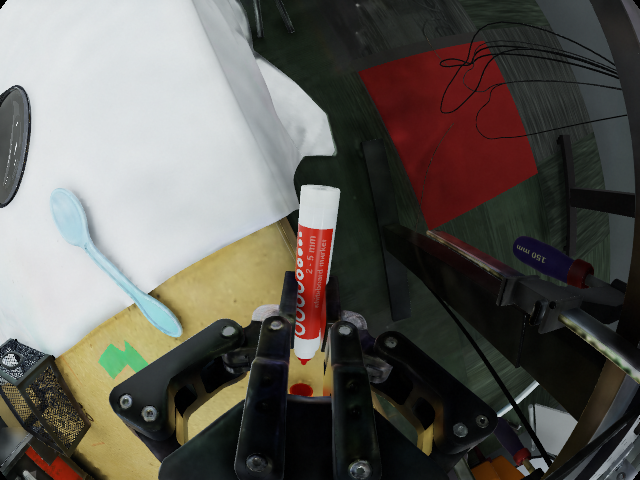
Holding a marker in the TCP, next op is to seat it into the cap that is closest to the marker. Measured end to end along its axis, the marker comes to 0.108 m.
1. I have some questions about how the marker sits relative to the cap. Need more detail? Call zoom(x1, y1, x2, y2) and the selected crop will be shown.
zoom(230, 280, 380, 430)
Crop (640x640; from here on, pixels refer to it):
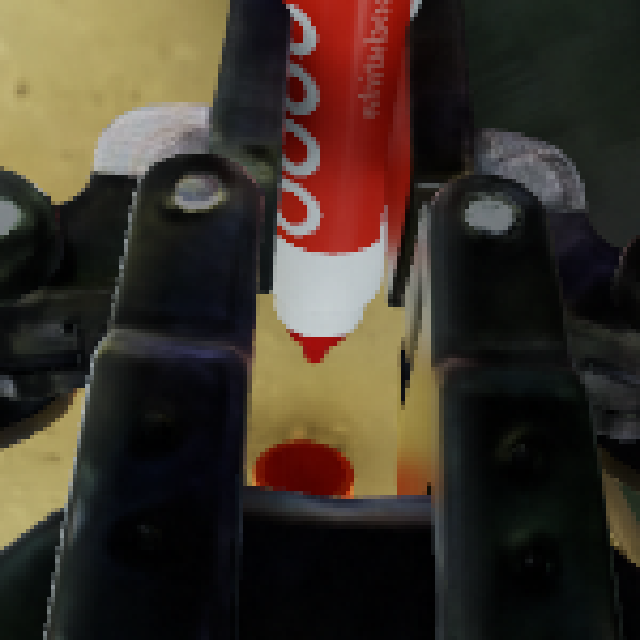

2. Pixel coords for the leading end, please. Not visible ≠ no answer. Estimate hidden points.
x=314, y=356

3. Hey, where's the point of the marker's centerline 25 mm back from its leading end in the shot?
x=326, y=227

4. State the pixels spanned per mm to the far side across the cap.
4.0

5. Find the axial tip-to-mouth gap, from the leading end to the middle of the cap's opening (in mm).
28

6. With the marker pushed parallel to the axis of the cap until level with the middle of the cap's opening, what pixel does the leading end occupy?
x=305, y=487

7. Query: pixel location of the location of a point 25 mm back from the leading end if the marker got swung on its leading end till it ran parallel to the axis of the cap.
x=325, y=214

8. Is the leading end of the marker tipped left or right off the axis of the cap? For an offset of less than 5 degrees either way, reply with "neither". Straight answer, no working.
neither

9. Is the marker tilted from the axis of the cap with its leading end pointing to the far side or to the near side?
Far side

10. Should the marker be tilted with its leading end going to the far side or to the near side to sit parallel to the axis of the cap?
Near side

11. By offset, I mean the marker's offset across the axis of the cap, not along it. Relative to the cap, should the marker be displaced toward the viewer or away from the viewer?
Away from the viewer

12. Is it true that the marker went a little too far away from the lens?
No
